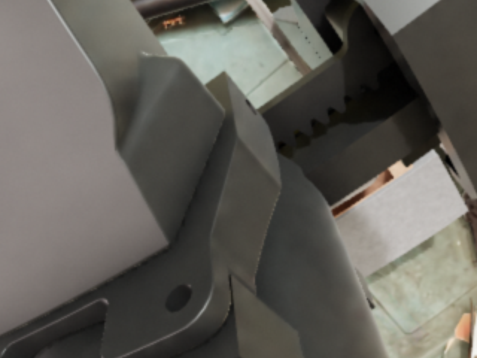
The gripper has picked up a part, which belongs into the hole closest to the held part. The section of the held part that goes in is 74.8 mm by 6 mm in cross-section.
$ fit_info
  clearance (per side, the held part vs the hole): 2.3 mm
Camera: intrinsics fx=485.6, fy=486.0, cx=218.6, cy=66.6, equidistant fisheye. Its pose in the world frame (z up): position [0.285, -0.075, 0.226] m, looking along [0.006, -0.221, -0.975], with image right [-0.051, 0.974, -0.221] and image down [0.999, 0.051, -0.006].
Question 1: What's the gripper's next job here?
Swing the part's back end 3° away from the camera, pivoting on its leading end. Then push it straight in.
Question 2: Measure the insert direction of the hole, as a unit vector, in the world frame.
[0.72, 0.56, -0.41]
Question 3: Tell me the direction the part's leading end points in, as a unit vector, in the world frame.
[0.70, 0.54, -0.46]
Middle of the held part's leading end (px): [311, 217]
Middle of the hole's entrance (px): [315, 219]
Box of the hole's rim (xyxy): [242, 165, 394, 269]
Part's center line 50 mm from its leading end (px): [248, 144]
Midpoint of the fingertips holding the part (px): [197, 86]
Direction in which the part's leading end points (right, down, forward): [0.60, 0.73, 0.34]
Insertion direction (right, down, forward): [0.60, 0.75, 0.28]
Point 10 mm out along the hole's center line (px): [303, 206]
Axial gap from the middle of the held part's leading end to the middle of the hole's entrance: 2.4 mm
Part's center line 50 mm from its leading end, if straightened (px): [247, 140]
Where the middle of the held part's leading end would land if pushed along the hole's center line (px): [314, 220]
